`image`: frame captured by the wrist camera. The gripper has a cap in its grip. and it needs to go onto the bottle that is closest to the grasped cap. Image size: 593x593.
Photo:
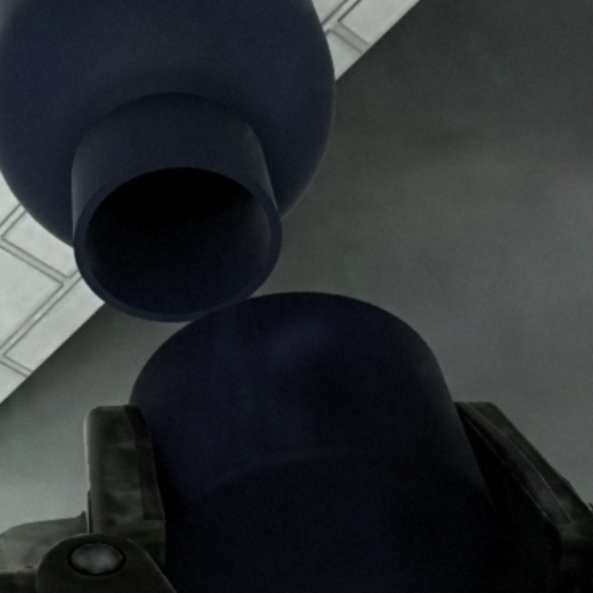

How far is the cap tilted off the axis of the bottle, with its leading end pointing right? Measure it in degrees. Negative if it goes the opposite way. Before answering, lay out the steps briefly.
Leading end at (282, 406)
20 mm back along its center line: (310, 525)
If it were straight, that would be at (308, 525)
The difference has a component of 1.9 px right
At about 8.28 px/mm, that's 1.9 / 8.28 = 0.2 mm
Its tail end leans asin(0.2 / 20) = 1° that way, so its leading end points left
=> -1
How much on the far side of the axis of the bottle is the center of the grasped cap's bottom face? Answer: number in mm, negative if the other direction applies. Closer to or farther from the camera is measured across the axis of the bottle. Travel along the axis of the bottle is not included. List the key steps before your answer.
Leading end at (282, 406), bottle at (177, 244)
Gap along the axis ≈ 50.7 mm
Pushed straight on, it lands at (236, 191)
Its miss has a component of 42.3 px to the near side
Scale that way ≈ 4.61 px/mm
Offset = 42.3 / 4.61 = 9.2 mm
=> -9.2
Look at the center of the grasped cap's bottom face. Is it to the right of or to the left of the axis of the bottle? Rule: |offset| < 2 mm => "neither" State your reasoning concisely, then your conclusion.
Leading end at (282, 406), bottle at (177, 244)
Gap along the axis ≈ 50.7 mm
Pushed straight on, it lands at (236, 191)
Its miss has a component of 67.1 px right
Scale that way ≈ 5.84 px/mm
Offset = 67.1 / 5.84 = 11.5 mm
=> right
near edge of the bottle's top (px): (160, 158)
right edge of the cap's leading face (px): (441, 382)
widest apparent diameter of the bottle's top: 208 px
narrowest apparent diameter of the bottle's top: 162 px
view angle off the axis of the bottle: 38 deg
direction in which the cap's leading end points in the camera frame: [0.01, -0.56, 0.83]
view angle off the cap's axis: 47 deg
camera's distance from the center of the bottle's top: 21.8 cm
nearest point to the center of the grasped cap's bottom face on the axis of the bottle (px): (207, 464)
